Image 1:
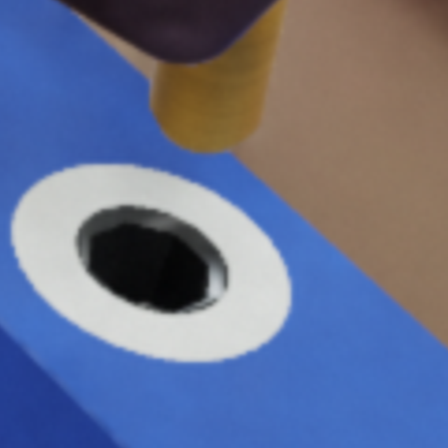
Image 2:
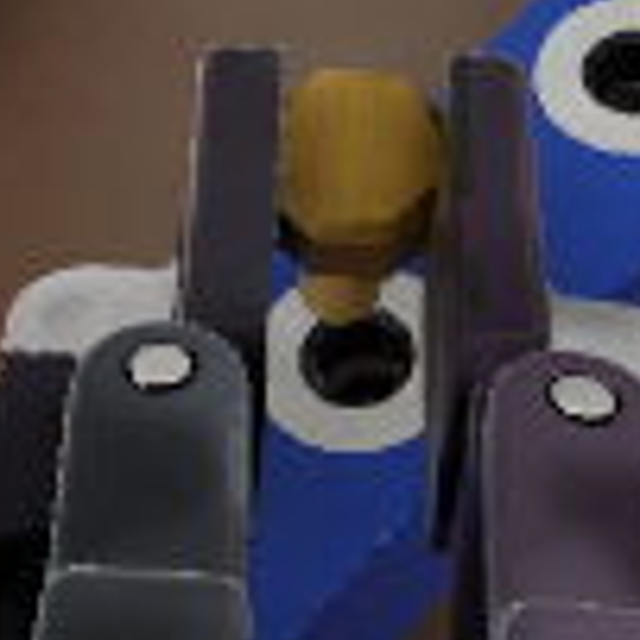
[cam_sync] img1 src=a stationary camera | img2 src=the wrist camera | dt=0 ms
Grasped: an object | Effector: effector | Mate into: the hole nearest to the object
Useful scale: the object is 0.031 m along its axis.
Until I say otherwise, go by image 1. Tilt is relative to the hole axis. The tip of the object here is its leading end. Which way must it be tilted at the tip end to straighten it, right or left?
left
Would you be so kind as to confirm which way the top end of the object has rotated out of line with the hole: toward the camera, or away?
Toward
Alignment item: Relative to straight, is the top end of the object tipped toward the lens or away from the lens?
The top end is tipped 11° toward the lens.
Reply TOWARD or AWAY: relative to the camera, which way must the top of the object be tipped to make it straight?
AWAY
